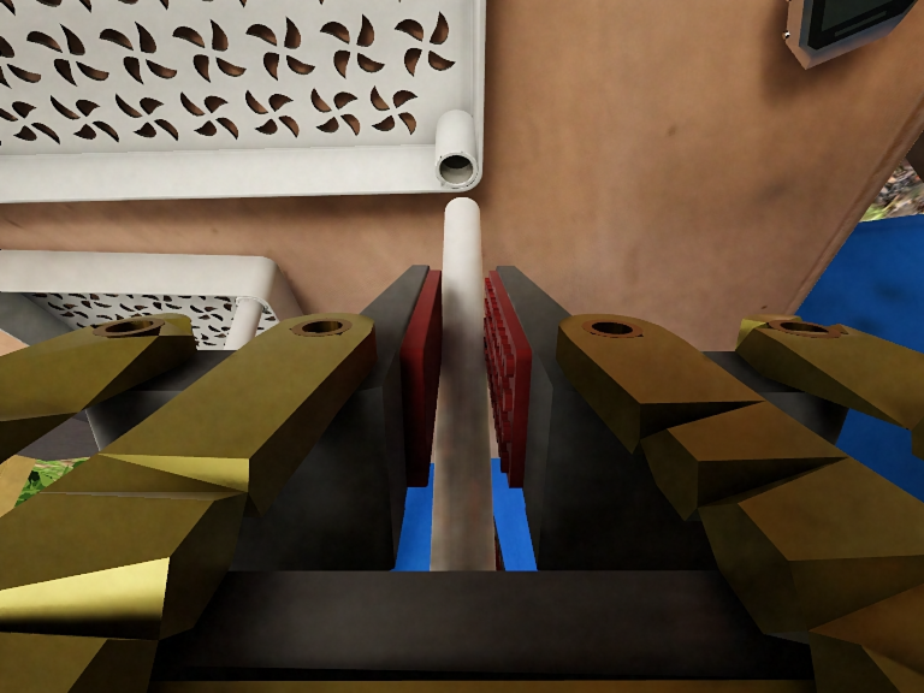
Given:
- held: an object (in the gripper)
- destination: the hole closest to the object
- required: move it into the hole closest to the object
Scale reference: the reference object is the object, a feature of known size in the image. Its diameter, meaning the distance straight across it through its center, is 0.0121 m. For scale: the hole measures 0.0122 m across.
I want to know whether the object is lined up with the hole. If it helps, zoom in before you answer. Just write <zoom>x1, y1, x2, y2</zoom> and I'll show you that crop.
<zoom>370, 90, 580, 300</zoom>
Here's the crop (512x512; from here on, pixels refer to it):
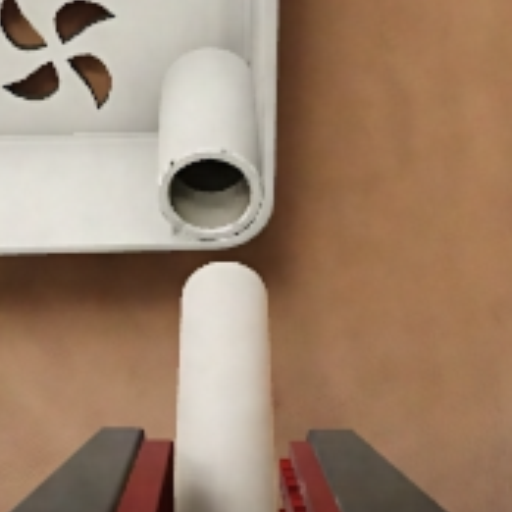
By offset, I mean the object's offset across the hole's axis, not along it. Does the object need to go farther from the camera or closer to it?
Closer to the camera, by 2.2 mm.
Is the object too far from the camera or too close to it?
Too far from the camera, by 2.2 mm.
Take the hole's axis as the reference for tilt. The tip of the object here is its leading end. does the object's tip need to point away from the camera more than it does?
no
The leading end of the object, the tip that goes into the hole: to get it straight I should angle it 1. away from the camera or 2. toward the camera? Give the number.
2
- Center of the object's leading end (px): (224, 298)
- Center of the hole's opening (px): (210, 197)
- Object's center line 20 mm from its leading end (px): (224, 387)
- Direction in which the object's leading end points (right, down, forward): [0.00, -0.78, 0.62]
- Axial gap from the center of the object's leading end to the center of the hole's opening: 18.9 mm
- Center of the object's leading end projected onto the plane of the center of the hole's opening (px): (223, 209)
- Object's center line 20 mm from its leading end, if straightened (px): (225, 405)
